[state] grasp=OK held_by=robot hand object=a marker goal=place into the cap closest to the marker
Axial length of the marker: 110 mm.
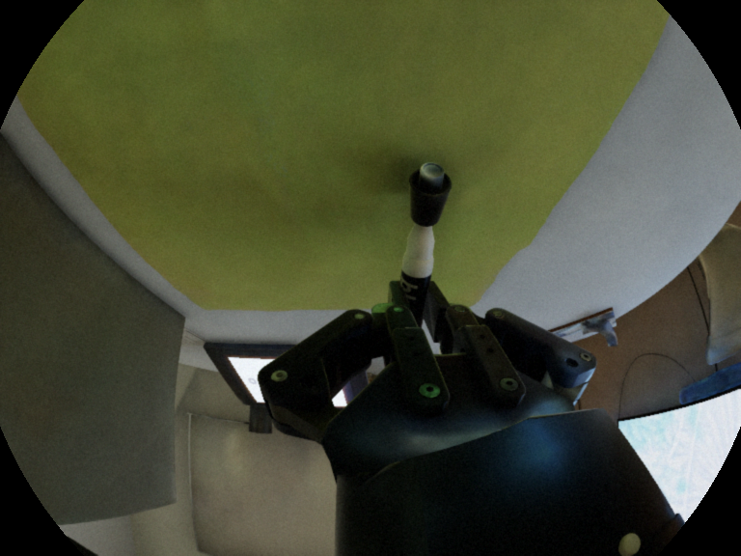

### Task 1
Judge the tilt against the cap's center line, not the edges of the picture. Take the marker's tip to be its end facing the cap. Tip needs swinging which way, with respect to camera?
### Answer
Toward the camera.
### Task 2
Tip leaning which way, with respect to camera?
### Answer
Away from the camera.
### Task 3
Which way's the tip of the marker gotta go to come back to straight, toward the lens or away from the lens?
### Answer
Toward
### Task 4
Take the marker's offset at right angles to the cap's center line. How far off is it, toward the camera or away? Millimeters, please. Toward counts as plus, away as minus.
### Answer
+2 mm
